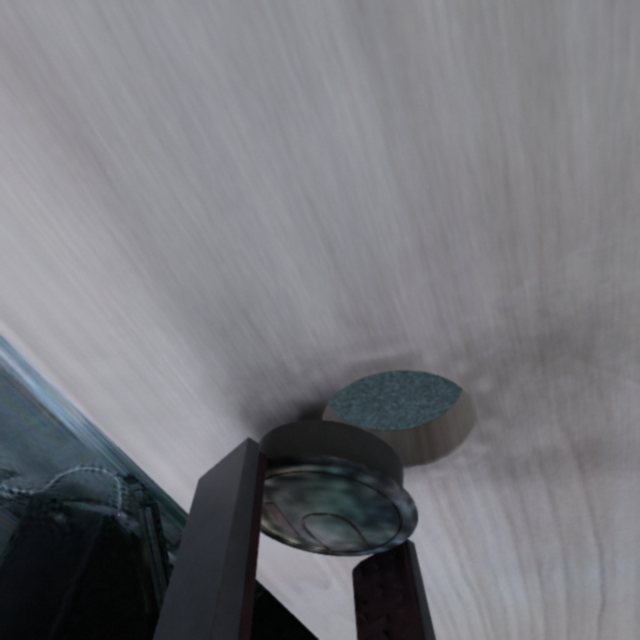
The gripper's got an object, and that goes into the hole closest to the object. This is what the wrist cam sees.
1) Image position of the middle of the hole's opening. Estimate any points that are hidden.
[397, 425]
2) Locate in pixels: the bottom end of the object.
[328, 466]
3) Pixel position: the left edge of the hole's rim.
[321, 428]
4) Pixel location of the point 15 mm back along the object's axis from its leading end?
[321, 515]
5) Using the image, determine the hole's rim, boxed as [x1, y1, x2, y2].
[322, 371, 475, 469]
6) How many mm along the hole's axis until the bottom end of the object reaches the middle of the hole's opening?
10.4 mm
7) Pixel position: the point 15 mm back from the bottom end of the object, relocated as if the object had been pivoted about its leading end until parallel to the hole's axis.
[328, 515]
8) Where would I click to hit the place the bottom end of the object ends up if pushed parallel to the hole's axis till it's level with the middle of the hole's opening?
[328, 436]
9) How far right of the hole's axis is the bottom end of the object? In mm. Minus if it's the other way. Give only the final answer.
-20.8
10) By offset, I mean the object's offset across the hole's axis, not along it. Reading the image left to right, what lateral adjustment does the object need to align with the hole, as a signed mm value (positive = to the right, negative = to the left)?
+20.8 mm
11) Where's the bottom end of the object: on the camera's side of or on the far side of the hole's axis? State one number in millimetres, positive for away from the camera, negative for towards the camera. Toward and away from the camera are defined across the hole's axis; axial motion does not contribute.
3.8
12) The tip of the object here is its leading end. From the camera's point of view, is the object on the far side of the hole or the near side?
The far side
